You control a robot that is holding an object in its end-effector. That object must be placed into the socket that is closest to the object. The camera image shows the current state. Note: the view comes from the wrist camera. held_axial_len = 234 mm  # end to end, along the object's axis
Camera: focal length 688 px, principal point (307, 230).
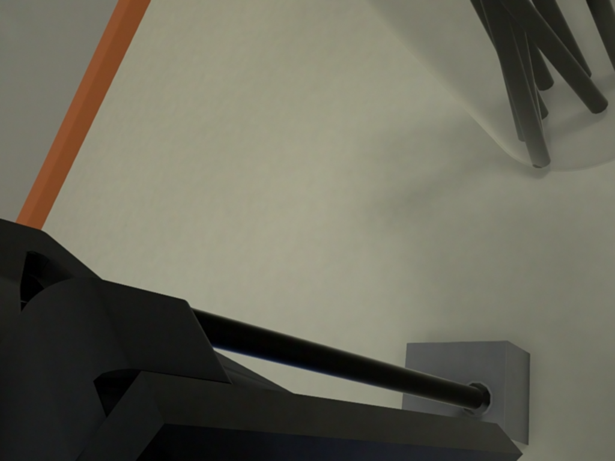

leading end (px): (473, 398)
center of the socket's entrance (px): (475, 398)
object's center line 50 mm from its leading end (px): (397, 378)
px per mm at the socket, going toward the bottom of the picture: 2.5
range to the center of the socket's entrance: 29.9 cm
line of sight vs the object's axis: 32°
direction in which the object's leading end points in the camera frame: [0.69, 0.30, 0.66]

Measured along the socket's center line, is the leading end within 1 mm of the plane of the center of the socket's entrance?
no
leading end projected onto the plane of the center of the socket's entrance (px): (485, 403)
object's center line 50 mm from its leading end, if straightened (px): (408, 372)

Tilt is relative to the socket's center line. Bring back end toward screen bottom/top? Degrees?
Toward screen top, 4°

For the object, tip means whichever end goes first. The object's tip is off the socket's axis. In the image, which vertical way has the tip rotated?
Up

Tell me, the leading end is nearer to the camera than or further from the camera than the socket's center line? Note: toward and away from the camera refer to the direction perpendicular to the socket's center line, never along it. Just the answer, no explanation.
nearer

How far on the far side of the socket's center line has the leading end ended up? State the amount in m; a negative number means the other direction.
-0.0046

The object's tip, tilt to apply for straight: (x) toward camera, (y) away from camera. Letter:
y

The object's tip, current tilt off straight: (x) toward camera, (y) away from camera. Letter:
x
